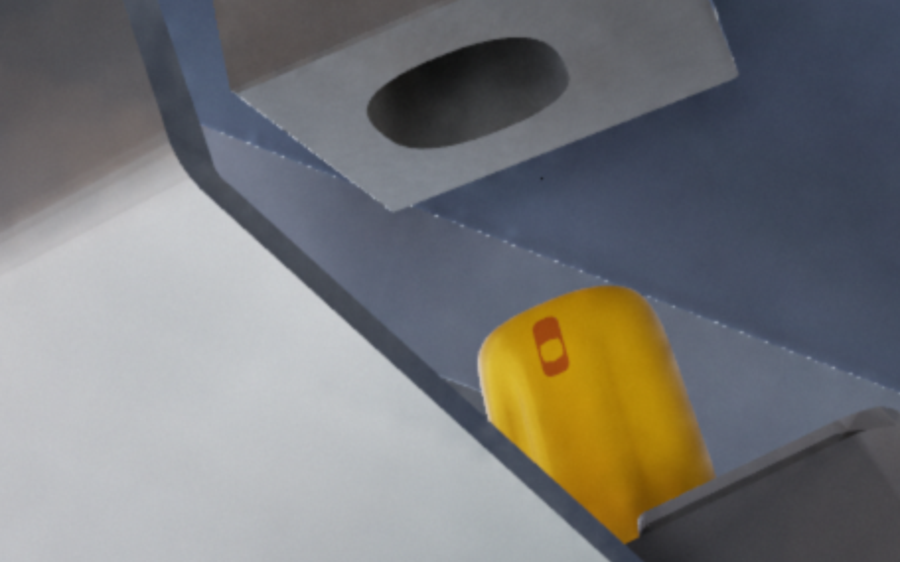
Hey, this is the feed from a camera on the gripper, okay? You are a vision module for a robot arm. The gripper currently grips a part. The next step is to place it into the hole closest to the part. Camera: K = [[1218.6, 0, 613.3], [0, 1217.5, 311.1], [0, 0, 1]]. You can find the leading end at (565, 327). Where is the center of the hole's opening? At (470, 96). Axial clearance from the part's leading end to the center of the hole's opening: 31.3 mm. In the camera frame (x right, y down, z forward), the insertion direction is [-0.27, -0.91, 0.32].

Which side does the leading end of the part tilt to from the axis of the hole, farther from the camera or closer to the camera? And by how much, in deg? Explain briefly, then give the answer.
If it were straight, the part would be seen about 71° from end-on
It's seen about 59° from end-on
Its back end leans 71 - 59 = 12° closer to the camera, so its leading end points farther from the camera
Answer: 12 deg farther
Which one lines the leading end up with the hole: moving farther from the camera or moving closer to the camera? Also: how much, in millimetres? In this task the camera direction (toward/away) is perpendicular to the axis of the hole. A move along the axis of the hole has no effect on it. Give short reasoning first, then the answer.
Leading end at (565, 327), hole at (470, 96)
Gap along the axis ≈ 31.3 mm
Pushed straight in, it lands at (513, 142)
Its miss has a component of 56.1 px farther from the camera
Scale that way ≈ 3.33 px/mm
Offset = 56.1 / 3.33 = 16.8 mm
Answer: 16.8 mm closer
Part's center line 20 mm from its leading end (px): (600, 447)
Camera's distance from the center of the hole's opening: 17.6 cm
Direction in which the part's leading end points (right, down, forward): [-0.26, -0.81, 0.52]
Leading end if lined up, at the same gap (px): (524, 296)
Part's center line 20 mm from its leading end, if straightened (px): (601, 457)
